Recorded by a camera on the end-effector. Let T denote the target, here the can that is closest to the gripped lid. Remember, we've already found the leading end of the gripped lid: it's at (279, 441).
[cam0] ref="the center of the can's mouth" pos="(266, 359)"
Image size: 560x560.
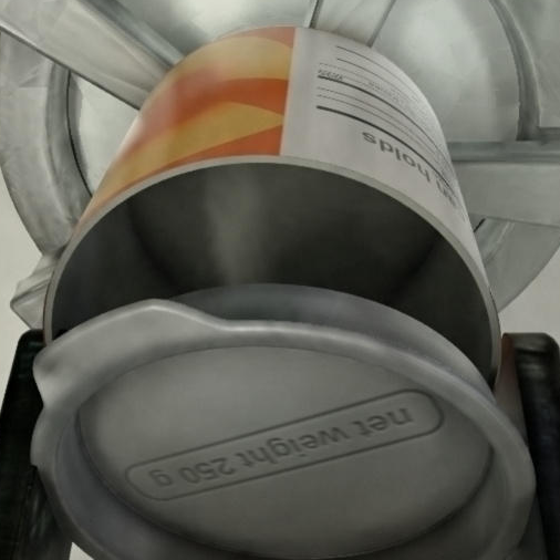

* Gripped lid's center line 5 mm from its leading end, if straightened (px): (277, 468)
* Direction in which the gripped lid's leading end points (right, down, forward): [0.10, -0.60, 0.79]
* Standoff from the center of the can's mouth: 6 mm
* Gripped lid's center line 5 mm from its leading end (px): (277, 472)

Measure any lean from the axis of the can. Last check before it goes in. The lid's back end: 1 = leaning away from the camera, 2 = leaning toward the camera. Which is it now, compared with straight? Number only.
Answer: 1
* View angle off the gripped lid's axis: 54°
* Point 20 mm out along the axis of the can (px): (254, 468)
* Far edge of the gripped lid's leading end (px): (268, 554)
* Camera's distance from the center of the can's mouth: 11.5 cm

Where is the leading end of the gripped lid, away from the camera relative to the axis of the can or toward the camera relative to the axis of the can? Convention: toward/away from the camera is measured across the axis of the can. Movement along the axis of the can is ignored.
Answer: Away

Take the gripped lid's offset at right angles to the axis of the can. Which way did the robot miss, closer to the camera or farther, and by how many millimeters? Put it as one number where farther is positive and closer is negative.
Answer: +10 mm
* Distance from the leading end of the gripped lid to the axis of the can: 10 mm
